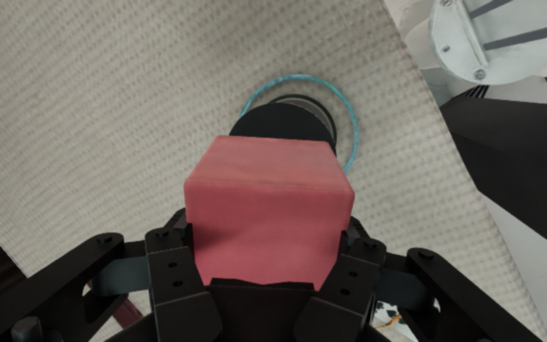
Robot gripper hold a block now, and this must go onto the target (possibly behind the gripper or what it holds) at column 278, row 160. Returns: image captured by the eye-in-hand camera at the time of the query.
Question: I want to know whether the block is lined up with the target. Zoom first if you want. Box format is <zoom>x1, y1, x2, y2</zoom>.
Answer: <zoom>120, 20, 380, 280</zoom>
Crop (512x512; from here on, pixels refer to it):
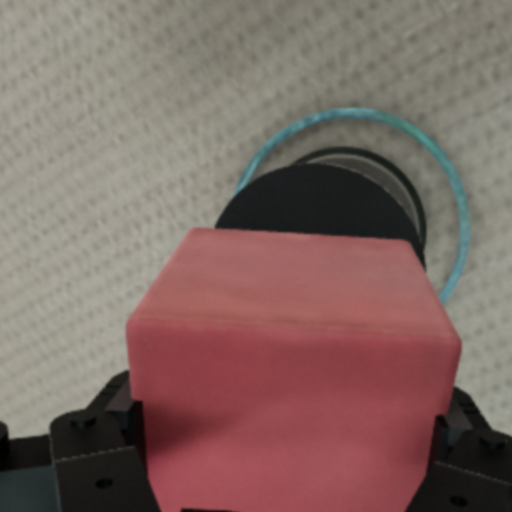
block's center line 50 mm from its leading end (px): (285, 418)
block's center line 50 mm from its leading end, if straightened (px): (251, 398)
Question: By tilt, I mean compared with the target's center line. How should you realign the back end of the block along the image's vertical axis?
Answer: Tilt it up
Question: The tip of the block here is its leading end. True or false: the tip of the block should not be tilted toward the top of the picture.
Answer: True
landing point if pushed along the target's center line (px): (306, 305)
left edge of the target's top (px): (205, 273)
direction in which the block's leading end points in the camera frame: [0.01, -0.39, 0.92]
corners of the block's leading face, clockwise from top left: (190, 220), (411, 240), (379, 426), (188, 410)
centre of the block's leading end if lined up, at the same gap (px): (297, 300)
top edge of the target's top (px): (313, 162)
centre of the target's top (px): (312, 278)
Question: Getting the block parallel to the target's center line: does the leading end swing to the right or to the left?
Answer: right
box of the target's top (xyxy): [206, 163, 426, 381]
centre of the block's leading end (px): (291, 330)
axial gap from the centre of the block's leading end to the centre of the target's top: 29 mm
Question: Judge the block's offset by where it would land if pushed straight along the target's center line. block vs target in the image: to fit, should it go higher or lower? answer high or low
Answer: high
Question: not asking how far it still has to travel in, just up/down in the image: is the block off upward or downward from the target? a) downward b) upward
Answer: a
